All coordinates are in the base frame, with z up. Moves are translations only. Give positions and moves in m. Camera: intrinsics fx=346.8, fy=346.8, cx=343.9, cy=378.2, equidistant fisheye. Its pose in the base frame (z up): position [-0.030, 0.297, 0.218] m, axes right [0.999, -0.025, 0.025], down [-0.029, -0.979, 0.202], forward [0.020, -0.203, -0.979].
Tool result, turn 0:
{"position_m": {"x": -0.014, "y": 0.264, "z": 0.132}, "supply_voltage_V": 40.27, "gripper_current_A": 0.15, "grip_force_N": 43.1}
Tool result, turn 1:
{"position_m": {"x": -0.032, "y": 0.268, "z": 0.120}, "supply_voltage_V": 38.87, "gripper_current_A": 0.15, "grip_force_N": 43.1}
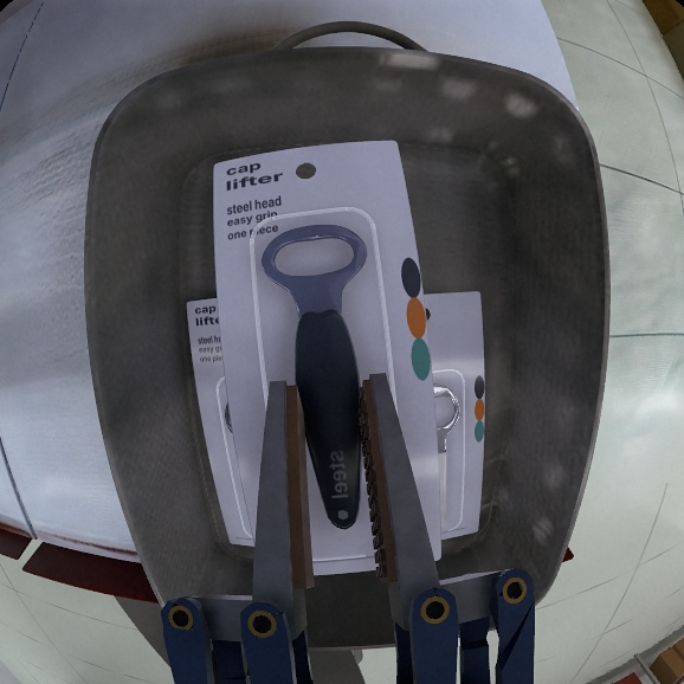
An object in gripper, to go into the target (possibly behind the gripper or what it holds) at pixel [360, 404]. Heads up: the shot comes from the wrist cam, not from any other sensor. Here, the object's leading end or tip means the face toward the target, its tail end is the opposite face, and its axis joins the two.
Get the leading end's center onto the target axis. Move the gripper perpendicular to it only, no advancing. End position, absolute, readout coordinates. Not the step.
{"x": -0.020, "y": 0.249, "z": 0.120}
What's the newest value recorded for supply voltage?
38.87 V
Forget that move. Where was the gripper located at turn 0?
{"x": -0.014, "y": 0.264, "z": 0.132}
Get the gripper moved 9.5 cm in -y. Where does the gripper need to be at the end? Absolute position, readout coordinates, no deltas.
{"x": -0.032, "y": 0.173, "z": 0.120}
